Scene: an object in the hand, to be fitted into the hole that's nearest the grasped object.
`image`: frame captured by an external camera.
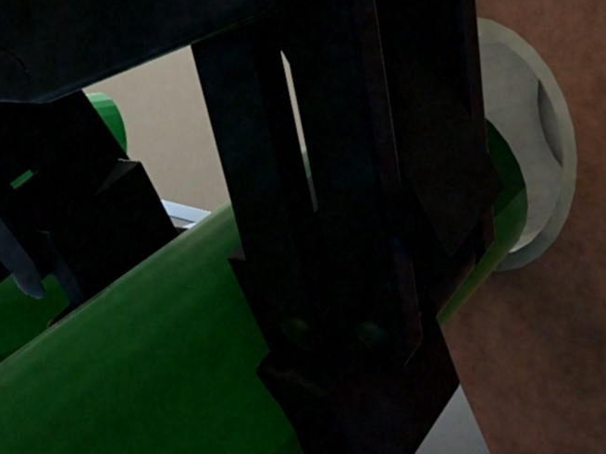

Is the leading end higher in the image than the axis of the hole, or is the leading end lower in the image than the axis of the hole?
Lower
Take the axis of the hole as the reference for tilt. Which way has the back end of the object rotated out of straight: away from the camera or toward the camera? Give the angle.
Toward the camera, 4.5°
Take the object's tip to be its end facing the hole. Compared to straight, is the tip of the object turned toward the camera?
No
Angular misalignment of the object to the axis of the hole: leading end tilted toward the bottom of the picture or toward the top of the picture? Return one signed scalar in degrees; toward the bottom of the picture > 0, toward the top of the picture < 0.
-18.6
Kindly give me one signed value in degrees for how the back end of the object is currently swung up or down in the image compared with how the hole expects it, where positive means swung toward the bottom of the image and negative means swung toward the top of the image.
+18.6°
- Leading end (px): (437, 177)
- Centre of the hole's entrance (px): (474, 143)
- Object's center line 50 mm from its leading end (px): (177, 413)
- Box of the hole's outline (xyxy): [398, 33, 562, 254]
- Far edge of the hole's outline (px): (402, 165)
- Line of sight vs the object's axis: 46.4°
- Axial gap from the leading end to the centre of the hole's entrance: 8.4 mm
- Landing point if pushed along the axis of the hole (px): (476, 166)
